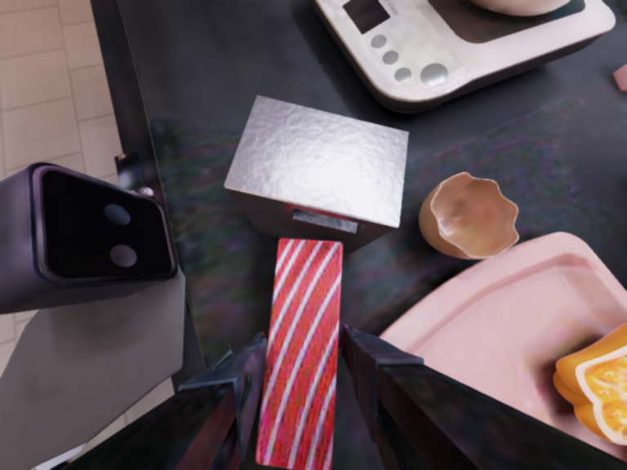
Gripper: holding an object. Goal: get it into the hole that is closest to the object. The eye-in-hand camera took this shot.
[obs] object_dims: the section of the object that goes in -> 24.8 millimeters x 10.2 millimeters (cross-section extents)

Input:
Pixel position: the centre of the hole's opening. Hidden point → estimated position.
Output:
[327, 221]
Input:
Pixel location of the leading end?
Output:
[311, 241]
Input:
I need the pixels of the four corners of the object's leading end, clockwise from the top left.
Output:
[278, 237], [343, 241], [341, 244], [284, 240]
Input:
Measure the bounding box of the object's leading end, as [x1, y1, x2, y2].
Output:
[278, 237, 343, 244]
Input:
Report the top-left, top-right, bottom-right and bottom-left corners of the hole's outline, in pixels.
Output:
[290, 207], [367, 225], [357, 233], [291, 218]
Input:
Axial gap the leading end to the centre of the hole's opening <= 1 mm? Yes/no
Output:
No
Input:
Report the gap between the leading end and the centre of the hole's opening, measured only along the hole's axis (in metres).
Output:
0.0052 m
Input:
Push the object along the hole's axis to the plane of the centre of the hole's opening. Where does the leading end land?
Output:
[314, 229]
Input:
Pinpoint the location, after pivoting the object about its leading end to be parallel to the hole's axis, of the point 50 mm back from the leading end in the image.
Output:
[280, 380]
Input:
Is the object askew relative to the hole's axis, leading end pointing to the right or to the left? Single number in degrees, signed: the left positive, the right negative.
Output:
+7.8
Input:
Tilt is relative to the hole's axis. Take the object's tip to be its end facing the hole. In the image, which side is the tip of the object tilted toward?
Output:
Left
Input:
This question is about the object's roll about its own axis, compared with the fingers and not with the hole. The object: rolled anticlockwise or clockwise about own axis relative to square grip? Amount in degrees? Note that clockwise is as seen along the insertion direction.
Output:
Anticlockwise, 6.5 degrees
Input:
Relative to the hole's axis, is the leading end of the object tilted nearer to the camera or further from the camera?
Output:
Nearer
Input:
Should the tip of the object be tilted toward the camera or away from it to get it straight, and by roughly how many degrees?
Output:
Away from the camera, 5.2°
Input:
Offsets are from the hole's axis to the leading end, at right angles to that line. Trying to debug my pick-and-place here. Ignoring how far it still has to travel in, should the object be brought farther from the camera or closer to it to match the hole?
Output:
Closer
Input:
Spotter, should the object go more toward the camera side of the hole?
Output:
Yes
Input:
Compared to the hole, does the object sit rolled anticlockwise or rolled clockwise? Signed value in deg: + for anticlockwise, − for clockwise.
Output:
+7.4
